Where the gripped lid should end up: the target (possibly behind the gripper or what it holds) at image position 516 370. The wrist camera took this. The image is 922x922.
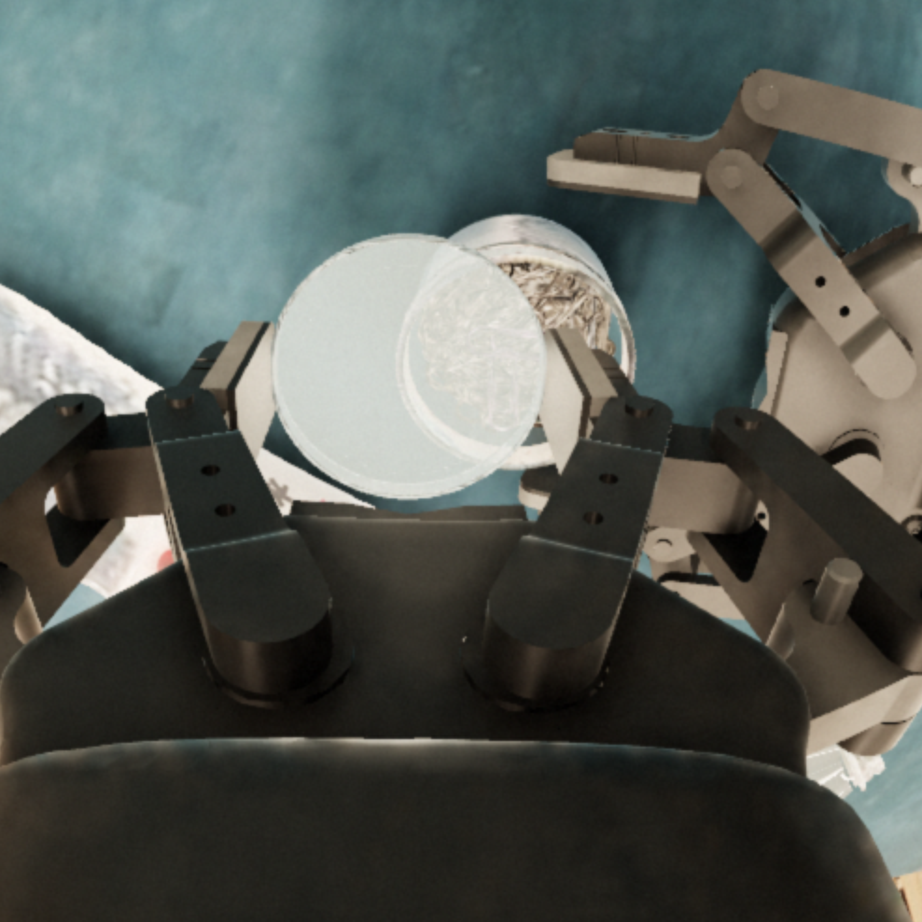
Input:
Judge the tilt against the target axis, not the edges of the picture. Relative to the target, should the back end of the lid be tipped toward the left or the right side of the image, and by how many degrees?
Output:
Toward the left side, 7 degrees
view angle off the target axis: 26°
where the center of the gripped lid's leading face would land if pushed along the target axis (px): [411, 354]
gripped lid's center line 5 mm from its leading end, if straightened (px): [405, 376]
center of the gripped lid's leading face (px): [408, 366]
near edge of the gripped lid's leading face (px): [420, 233]
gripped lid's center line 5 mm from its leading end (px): [408, 373]
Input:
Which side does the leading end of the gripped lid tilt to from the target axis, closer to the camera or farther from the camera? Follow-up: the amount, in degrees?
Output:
farther, 8°
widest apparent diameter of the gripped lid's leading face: 266 px
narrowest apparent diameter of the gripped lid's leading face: 249 px
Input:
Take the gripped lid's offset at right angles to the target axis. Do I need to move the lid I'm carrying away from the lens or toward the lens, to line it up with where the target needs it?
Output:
I need to move it away from the lens.
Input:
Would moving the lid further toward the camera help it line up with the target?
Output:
No
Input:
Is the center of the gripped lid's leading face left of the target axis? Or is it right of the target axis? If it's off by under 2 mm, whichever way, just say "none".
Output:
left
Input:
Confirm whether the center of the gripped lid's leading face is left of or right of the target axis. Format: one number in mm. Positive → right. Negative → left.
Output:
-25
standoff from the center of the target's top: 7 mm
